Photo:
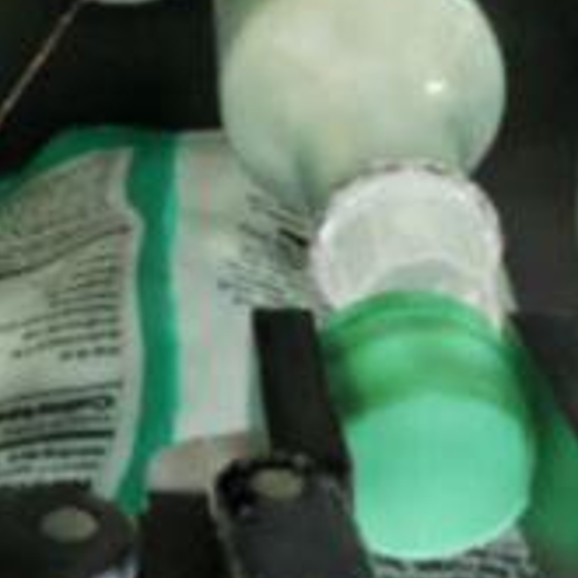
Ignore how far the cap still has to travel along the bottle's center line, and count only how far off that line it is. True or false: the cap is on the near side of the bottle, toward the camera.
True

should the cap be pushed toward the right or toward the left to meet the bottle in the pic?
toward the right

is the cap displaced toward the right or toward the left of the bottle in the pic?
toward the left
